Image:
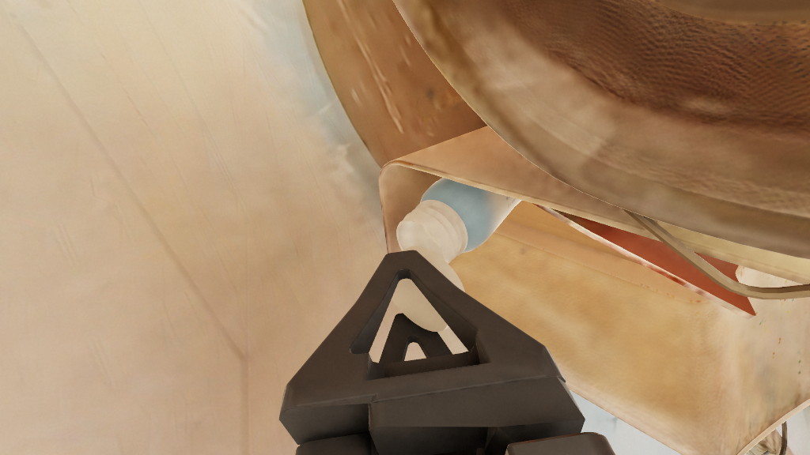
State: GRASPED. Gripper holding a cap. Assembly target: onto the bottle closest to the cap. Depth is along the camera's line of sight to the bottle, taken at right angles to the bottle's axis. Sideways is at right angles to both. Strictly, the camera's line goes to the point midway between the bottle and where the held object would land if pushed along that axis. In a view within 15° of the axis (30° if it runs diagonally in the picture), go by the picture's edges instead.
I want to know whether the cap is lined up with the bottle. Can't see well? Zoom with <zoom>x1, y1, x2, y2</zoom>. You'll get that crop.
<zoom>310, 140, 530, 360</zoom>
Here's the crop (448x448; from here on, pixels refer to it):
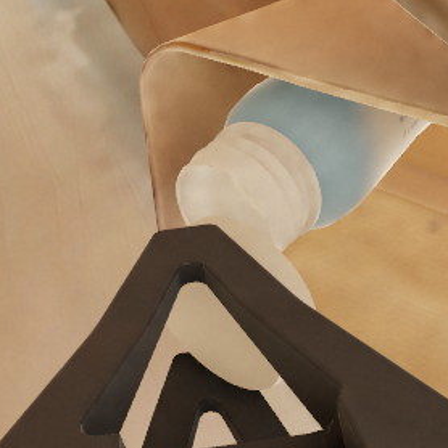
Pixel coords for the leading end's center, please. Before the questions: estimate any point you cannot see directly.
(246, 286)
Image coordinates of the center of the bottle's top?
(221, 216)
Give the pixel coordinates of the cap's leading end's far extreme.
(214, 311)
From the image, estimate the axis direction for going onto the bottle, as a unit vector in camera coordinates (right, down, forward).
[0.64, -0.49, 0.59]
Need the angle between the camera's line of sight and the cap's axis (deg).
58°
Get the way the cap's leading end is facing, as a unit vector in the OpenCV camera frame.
[0.66, -0.49, 0.57]
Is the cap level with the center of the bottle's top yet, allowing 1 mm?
No
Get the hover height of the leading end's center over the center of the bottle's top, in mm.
17 mm
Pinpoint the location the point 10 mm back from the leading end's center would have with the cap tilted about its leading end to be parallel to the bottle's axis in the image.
(220, 311)
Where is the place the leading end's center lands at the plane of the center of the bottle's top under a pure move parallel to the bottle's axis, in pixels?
(284, 248)
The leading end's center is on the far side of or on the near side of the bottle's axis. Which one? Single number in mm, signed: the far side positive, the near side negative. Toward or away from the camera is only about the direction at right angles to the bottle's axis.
-11
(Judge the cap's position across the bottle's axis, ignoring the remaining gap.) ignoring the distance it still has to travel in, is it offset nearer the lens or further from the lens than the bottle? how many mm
nearer the lens, 11 mm
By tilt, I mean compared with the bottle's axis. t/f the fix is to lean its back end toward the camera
true
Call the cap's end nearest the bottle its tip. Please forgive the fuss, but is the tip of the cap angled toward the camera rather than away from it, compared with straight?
Yes
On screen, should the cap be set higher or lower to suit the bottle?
higher
